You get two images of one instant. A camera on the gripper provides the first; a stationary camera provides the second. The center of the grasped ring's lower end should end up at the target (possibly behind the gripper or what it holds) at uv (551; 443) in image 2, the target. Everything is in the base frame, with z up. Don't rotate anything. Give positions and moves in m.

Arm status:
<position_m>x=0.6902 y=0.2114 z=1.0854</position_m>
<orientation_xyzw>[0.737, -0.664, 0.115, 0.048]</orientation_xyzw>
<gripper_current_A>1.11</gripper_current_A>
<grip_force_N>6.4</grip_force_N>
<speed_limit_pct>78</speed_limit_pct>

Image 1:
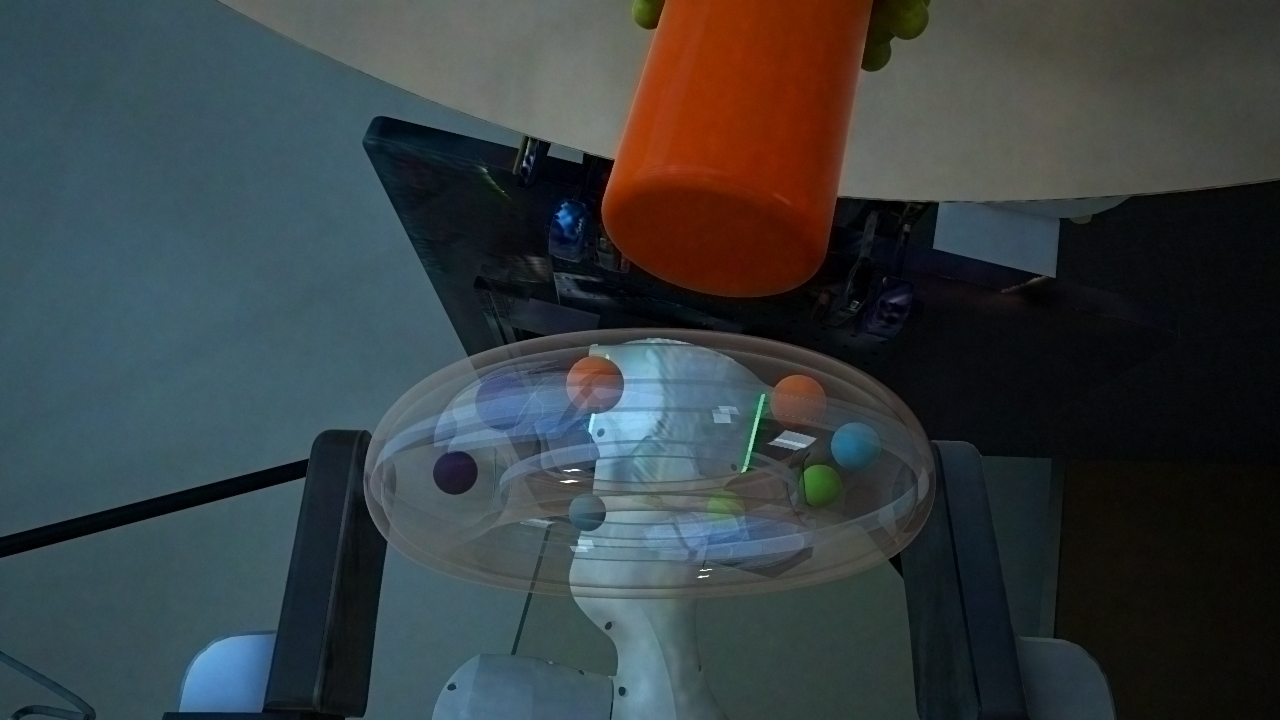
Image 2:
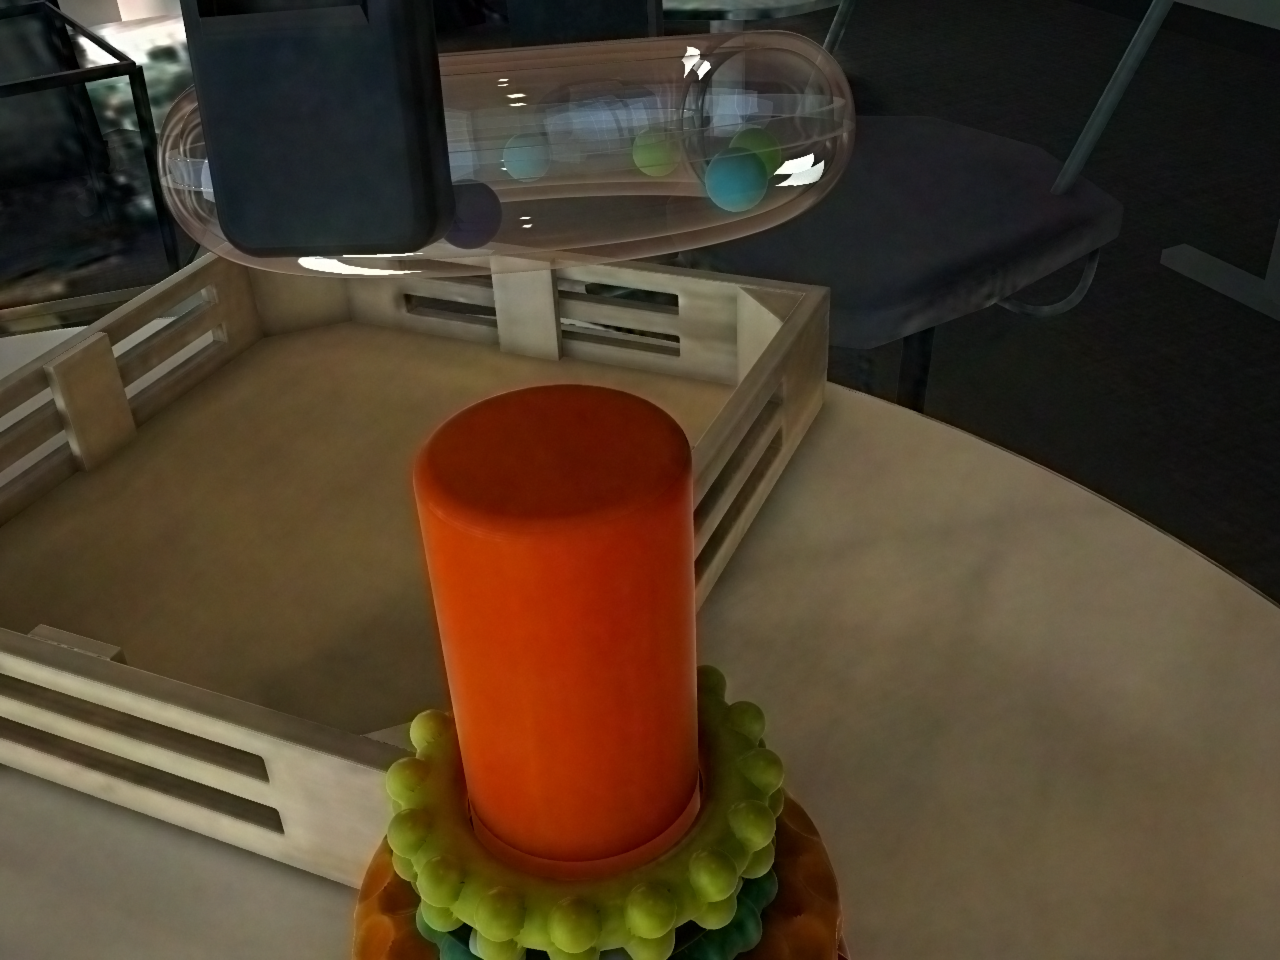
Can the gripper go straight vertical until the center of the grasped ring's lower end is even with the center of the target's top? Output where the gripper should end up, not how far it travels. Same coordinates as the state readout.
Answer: x=0.6902 y=0.2114 z=1.0519
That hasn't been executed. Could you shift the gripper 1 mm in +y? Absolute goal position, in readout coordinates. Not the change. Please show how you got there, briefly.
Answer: Now at x=0.6902 y=0.2114 z=1.0854
Move by x=0.0000 y=0.0010 z=0.0000
x: 0.6902 + 0.0000 = 0.6902
y: 0.2114 + 0.0010 = 0.2124
z: 1.0854 + 0.0000 = 1.0854
Final answer: x=0.6902 y=0.2124 z=1.0854
